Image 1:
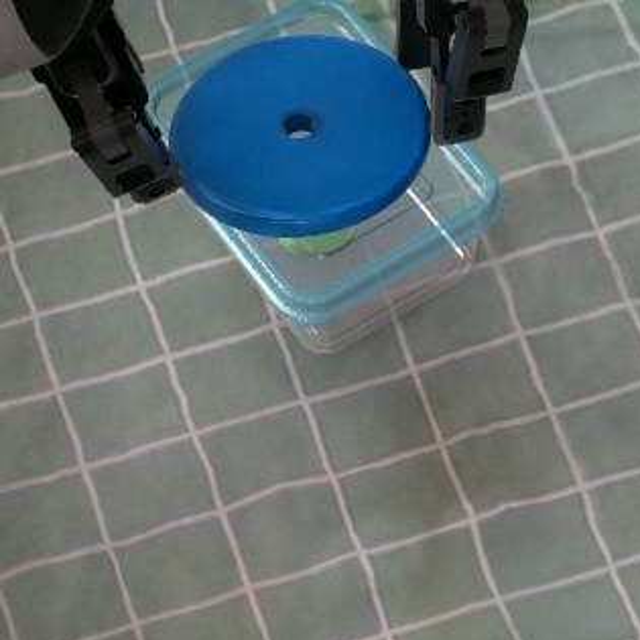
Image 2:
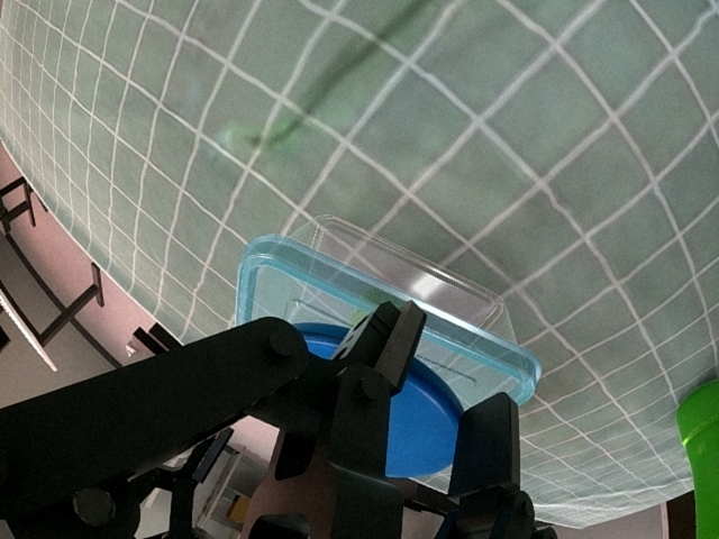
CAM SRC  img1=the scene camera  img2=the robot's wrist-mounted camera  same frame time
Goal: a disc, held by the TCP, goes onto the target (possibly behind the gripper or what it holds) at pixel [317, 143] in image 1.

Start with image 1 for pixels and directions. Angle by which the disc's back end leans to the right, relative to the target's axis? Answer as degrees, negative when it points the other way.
-1

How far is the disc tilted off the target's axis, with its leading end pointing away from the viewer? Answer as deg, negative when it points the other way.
-7

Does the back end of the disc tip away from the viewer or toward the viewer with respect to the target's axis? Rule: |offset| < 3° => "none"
Away

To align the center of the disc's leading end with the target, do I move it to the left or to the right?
Right

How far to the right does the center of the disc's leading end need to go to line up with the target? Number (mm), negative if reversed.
+6.5

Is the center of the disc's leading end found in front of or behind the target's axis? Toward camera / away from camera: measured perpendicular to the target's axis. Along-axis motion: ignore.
In front
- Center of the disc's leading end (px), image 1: [301, 143]
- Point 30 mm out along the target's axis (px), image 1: [312, 101]
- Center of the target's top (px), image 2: [362, 385]
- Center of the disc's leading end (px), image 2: [354, 407]
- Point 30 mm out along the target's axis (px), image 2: [342, 441]
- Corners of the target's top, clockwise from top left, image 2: [238, 238], [553, 384], [432, 458], [232, 371]
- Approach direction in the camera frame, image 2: [0.28, -0.57, 0.77]
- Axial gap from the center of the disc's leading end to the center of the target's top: 8.4 mm
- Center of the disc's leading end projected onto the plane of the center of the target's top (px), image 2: [359, 393]
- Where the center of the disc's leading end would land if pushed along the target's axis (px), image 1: [302, 155]
